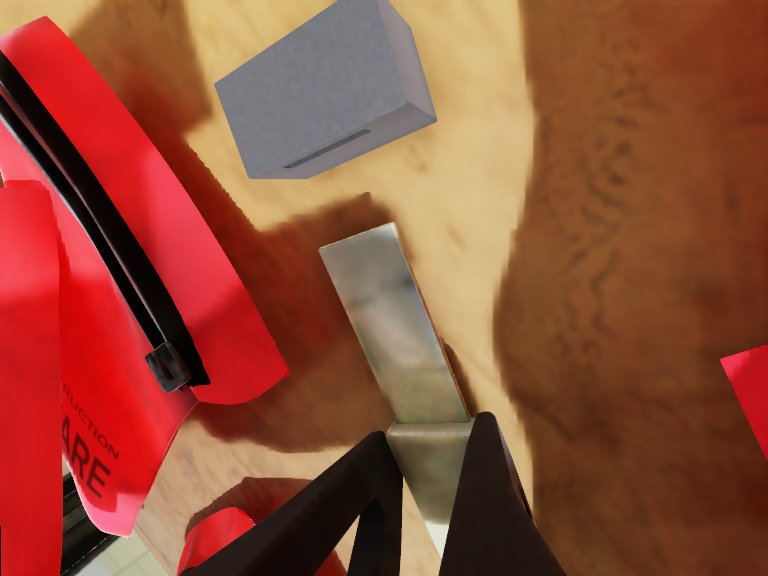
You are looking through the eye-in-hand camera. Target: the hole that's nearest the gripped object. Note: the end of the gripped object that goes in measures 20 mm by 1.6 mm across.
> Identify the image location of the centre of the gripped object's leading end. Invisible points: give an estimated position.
(353, 235)
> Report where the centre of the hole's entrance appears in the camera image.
(325, 150)
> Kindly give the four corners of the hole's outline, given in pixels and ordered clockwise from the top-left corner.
(281, 168), (364, 128), (372, 131), (292, 168)
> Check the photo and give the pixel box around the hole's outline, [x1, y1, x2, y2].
[281, 128, 372, 168]
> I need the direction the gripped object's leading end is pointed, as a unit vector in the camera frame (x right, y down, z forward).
[-0.37, -0.90, -0.23]
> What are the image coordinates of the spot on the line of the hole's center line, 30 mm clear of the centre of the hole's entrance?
(367, 277)
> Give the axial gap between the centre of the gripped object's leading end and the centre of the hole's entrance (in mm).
20.0 mm
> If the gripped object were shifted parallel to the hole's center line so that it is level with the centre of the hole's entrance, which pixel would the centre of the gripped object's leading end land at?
(321, 141)
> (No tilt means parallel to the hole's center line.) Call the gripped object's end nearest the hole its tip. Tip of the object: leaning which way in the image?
Left
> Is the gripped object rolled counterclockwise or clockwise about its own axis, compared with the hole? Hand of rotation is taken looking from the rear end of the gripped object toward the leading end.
Counterclockwise
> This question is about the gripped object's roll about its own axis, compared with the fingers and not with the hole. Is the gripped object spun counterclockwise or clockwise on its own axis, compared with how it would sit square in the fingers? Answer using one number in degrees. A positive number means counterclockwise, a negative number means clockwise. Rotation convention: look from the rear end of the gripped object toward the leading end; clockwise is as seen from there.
12
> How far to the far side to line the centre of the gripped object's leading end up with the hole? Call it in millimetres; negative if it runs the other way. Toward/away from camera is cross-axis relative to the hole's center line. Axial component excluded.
7.3
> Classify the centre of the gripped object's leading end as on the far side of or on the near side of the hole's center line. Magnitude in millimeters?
Near side, 7.3 mm
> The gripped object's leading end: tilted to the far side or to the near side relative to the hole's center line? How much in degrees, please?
Near side, 5°
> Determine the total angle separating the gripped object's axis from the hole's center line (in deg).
7°
